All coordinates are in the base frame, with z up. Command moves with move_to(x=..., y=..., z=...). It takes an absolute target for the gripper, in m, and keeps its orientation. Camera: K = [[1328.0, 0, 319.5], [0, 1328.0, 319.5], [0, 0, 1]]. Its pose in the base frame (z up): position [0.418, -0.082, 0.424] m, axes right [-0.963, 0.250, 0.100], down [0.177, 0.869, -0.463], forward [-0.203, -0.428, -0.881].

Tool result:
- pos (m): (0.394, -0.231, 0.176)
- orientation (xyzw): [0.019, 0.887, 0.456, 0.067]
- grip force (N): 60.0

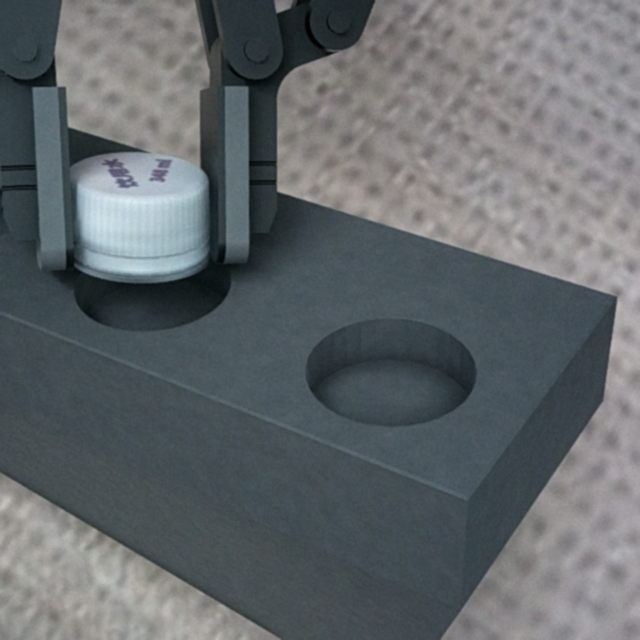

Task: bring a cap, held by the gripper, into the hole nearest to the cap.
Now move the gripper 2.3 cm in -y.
move_to(x=0.394, y=-0.254, z=0.176)
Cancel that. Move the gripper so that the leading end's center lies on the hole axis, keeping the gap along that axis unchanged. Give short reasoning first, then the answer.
Now at (0.394, -0.231, 0.176)
Move by (-0.002, 0.002, 0.001)
x: 0.394 - 0.002 = 0.392
y: -0.231 + 0.002 = -0.229
z: 0.176 + 0.001 = 0.177
Final answer: move_to(x=0.392, y=-0.229, z=0.177)
